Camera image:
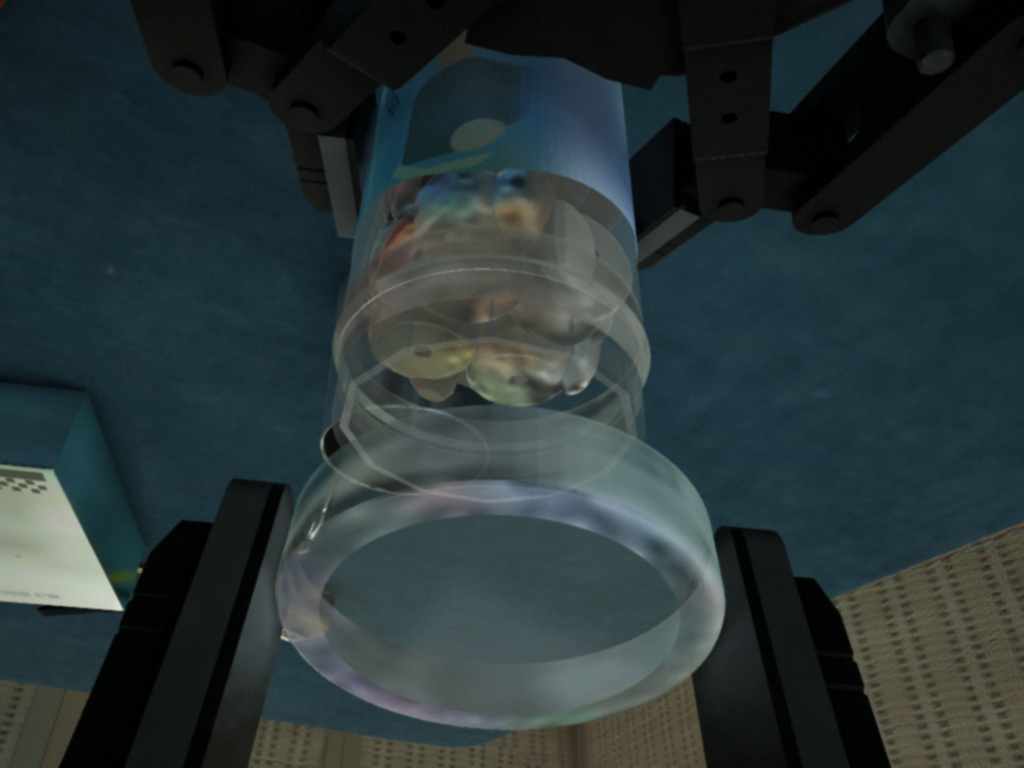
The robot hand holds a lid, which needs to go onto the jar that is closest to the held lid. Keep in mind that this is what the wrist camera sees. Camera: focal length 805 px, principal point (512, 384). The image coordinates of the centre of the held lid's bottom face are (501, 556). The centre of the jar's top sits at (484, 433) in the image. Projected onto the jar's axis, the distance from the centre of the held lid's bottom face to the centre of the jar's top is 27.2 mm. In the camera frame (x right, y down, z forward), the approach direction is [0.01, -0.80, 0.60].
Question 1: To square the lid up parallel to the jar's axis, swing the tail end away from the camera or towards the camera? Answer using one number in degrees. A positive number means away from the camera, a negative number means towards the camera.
+11.8
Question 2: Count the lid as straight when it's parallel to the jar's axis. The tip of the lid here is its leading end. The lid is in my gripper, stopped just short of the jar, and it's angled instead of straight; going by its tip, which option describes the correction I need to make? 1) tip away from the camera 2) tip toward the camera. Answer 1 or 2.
2
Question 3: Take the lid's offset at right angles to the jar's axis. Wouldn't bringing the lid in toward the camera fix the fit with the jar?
No
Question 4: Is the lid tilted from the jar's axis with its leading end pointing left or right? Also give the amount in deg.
1.2° right
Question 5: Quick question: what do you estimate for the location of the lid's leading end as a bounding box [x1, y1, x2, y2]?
[292, 404, 710, 664]
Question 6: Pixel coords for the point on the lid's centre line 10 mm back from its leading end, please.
(498, 622)
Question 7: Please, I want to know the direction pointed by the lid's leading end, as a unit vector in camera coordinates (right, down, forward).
[0.02, -0.66, 0.75]
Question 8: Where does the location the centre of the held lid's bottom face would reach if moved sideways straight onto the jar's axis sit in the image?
(478, 590)
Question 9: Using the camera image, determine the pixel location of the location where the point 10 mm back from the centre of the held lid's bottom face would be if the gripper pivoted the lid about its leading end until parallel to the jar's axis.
(500, 629)
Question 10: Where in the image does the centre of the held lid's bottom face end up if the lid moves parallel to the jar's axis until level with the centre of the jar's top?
(504, 392)
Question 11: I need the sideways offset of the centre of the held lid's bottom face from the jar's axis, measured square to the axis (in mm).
12
